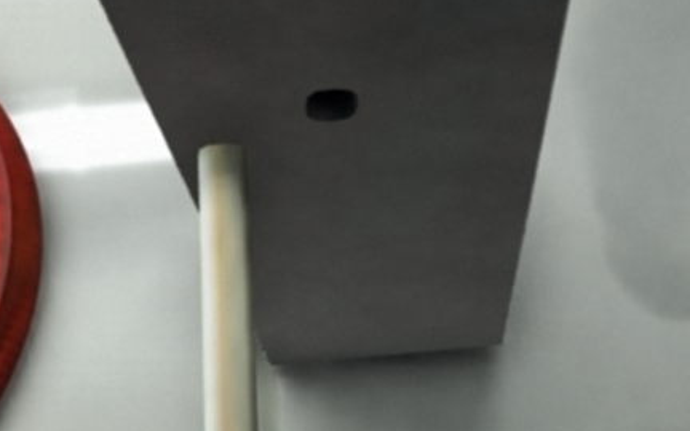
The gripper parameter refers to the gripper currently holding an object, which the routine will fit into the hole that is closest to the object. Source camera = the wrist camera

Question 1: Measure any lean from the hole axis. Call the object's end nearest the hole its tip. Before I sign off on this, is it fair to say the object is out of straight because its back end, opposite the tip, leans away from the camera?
Yes

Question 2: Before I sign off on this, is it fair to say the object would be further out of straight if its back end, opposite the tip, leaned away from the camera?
Yes

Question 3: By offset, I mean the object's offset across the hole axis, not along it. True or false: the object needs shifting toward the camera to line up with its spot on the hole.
False

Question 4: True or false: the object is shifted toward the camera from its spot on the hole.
True
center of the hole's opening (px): [331, 105]
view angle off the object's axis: 61 deg
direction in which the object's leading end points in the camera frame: [-0.04, -0.94, 0.35]
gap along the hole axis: 8 mm
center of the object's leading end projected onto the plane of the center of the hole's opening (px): [221, 84]
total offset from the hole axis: 11 mm
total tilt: 4 deg
